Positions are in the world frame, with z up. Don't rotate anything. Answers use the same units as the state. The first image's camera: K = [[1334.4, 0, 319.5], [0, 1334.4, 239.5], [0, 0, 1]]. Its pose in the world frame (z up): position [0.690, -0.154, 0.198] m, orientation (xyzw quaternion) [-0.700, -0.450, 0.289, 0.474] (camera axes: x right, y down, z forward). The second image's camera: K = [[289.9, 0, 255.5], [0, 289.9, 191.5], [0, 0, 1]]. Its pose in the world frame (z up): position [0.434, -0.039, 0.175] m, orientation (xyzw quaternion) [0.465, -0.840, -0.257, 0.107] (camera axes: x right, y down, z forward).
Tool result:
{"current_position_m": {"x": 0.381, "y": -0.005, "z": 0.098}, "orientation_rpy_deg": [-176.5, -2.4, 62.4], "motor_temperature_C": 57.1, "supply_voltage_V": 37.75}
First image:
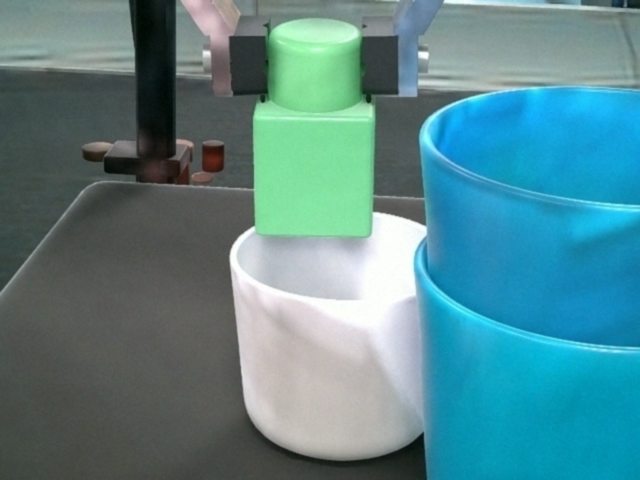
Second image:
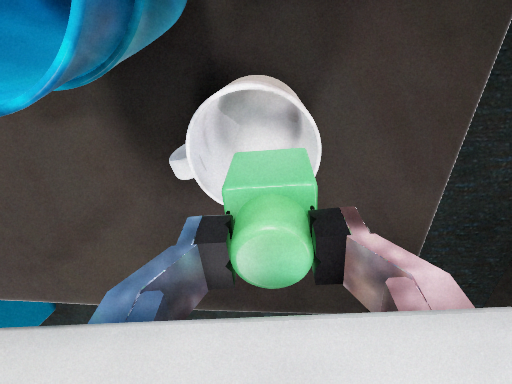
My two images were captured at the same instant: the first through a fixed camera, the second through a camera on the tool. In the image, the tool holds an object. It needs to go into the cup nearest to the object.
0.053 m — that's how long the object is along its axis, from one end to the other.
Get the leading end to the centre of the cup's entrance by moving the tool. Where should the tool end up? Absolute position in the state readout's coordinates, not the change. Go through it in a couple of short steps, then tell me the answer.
Now at {"x": 0.381, "y": -0.005, "z": 0.098}
Move by {"x": 0.013, "y": 0.003, "z": -0.008}
x: 0.381 + 0.013 = 0.394
y: -0.005 + 0.003 = -0.002
z: 0.098 - 0.008 = 0.090
Final answer: {"x": 0.394, "y": -0.002, "z": 0.090}
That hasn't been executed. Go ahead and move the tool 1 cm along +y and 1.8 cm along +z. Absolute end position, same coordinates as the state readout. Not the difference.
{"x": 0.381, "y": 0.005, "z": 0.116}
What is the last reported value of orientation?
[-176.5, -2.4, 62.4]
